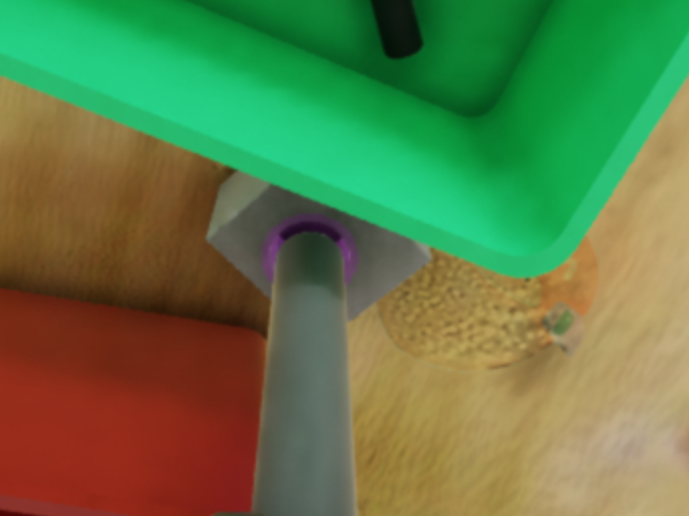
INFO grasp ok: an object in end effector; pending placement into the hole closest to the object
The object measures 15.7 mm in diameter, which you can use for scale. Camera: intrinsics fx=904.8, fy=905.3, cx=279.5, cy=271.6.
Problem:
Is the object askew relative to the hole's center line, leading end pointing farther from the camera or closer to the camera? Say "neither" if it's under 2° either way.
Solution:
neither
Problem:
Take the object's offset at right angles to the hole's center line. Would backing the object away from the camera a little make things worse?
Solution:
No
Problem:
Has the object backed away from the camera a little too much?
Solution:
No
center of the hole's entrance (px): (309, 257)
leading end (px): (309, 259)
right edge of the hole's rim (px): (350, 259)
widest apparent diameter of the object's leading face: 68 px
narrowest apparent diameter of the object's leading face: 60 px
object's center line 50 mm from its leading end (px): (306, 383)
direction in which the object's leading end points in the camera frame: [0.04, -0.46, 0.89]
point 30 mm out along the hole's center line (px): (306, 324)
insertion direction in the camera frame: [0.05, -0.48, 0.87]
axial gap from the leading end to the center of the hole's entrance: 8 mm
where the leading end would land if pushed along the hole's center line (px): (310, 243)
